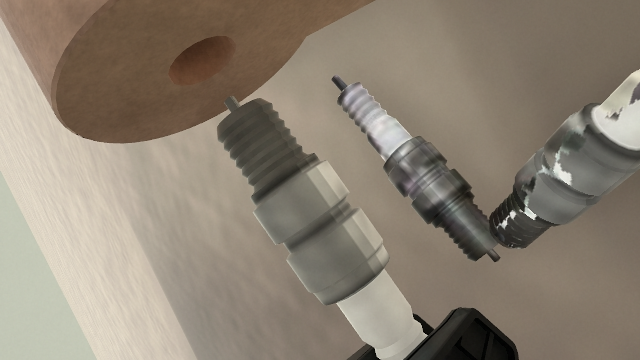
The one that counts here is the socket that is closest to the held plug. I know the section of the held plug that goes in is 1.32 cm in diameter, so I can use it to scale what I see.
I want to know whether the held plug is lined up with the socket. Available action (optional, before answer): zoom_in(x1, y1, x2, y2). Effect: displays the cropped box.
zoom_in(130, 0, 450, 320)
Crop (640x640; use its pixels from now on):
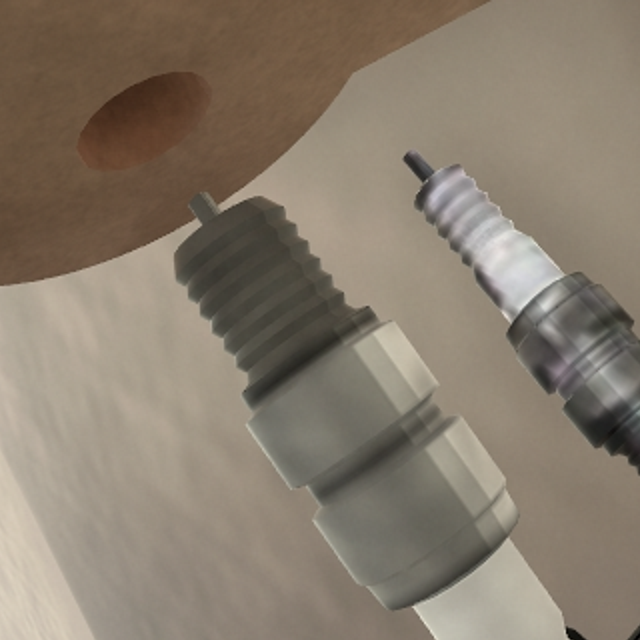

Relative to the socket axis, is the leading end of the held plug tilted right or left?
Left

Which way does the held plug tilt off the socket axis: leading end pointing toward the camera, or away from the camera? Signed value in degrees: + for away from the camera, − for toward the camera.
-9
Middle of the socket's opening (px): (146, 123)
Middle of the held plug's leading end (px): (195, 194)
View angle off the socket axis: 62°
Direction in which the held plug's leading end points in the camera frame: [-0.58, -0.82, 0.00]
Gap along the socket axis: 9.3 mm
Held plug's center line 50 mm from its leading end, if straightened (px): (469, 624)
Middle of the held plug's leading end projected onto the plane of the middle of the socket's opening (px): (149, 122)
